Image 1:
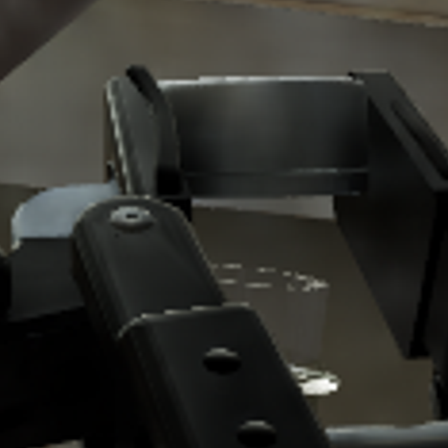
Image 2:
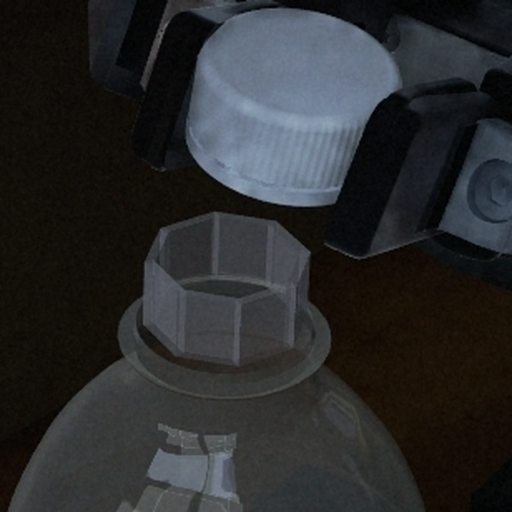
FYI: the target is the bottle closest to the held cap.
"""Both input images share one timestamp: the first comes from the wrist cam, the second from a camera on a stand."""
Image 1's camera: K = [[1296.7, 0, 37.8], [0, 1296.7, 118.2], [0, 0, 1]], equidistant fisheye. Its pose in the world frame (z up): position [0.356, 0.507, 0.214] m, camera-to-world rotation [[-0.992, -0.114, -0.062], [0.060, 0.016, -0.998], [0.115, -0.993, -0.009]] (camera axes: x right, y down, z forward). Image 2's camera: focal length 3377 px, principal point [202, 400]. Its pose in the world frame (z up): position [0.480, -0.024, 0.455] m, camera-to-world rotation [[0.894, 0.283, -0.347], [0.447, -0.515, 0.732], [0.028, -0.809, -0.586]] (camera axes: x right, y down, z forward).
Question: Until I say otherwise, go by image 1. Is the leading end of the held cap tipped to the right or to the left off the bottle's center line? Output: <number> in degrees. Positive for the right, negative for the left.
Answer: 8
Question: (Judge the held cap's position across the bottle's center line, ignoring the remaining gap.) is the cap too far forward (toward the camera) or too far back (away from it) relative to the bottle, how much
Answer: too far forward, 12.6 mm
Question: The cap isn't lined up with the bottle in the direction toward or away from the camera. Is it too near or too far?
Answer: Too near
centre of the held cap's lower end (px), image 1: [259, 191]
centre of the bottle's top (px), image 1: [246, 275]
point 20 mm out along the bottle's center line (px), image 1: [263, 131]
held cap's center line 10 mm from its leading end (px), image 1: [258, 113]
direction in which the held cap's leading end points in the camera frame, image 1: [0.02, 1.00, 0.00]
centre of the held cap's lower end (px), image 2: [286, 145]
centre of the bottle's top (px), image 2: [227, 256]
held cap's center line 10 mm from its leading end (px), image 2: [297, 86]
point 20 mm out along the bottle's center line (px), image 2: [232, 133]
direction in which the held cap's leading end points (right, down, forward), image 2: [-0.14, 0.76, 0.64]
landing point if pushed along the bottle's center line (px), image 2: [282, 219]
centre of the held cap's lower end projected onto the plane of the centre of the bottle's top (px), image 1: [247, 285]
